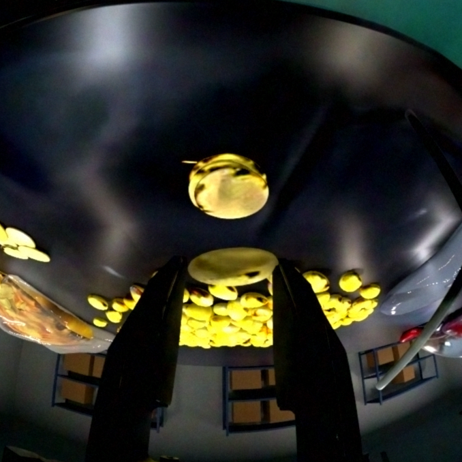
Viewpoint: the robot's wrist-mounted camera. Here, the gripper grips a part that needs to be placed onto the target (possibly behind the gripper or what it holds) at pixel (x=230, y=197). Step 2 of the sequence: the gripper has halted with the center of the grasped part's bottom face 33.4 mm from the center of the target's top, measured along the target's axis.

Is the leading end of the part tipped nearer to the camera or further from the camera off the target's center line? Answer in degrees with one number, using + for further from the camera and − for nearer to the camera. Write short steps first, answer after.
If it were straight, the part would be seen about 64° from end-on
It's seen about 67° from end-on
Its rear end leans 67 - 64 = 3° further from the camera, so its leading end points nearer to the camera
So: -3

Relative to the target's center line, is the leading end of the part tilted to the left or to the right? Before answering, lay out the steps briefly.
Leading end at [233, 264]
10 mm back along its center line: [234, 290]
If it were straight, that would be at [233, 290]
The difference has a component of 1.4 px to the right
At about 2.87 px/mm, that's 1.4 / 2.87 = 0.5 mm
Its rear end leans asin(0.5 / 10) = 3° that way, so its leading end points to the left
So: Left
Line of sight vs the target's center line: 48°
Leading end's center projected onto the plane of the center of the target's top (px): [231, 197]
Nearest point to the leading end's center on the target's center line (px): [232, 265]
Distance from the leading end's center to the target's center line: 0.5 mm
